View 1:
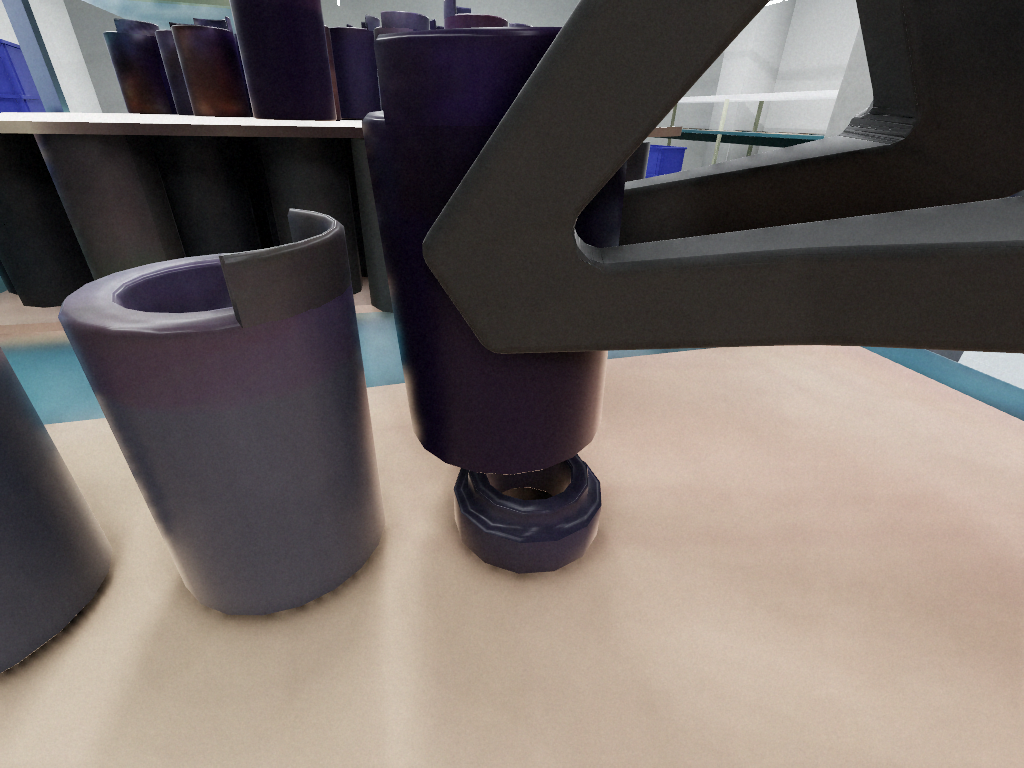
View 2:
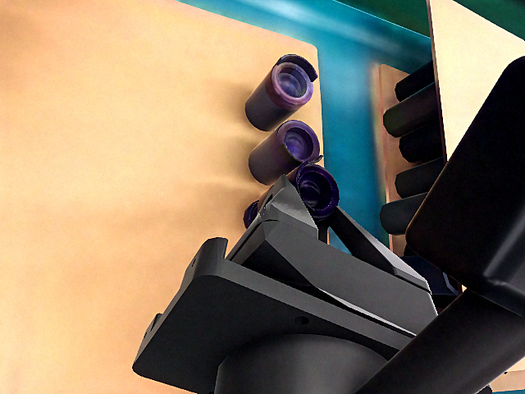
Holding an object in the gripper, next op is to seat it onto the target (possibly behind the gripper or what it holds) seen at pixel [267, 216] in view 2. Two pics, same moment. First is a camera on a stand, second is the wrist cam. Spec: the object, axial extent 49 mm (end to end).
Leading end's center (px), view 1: [506, 412]
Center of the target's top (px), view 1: [529, 468]
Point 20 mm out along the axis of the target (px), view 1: [535, 361]
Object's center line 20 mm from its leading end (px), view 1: [502, 298]
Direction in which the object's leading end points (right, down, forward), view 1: [0.02, 0.84, 0.53]
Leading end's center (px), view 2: [279, 210]
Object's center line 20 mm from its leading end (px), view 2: [294, 202]
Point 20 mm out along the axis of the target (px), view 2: [281, 211]
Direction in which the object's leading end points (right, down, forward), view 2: [-0.38, 0.28, 0.88]
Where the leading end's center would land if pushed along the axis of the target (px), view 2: [273, 213]
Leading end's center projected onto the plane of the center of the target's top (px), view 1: [505, 455]

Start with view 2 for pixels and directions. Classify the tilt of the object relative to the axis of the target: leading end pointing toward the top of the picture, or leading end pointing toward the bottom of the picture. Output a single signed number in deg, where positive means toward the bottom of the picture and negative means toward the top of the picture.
4

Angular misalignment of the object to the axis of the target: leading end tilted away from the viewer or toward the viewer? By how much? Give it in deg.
1 deg away

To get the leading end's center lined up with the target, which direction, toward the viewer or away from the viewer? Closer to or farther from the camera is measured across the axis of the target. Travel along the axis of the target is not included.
Toward

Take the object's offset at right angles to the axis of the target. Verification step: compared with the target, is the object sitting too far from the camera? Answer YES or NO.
YES

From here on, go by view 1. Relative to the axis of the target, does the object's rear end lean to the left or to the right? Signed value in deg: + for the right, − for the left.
-3

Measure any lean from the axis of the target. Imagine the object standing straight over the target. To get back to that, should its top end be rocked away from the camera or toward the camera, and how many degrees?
Away from the camera, 3 degrees.

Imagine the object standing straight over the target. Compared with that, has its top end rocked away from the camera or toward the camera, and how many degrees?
Toward the camera, 3 degrees.

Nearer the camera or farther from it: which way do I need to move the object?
Nearer the camera.

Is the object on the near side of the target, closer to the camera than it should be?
No
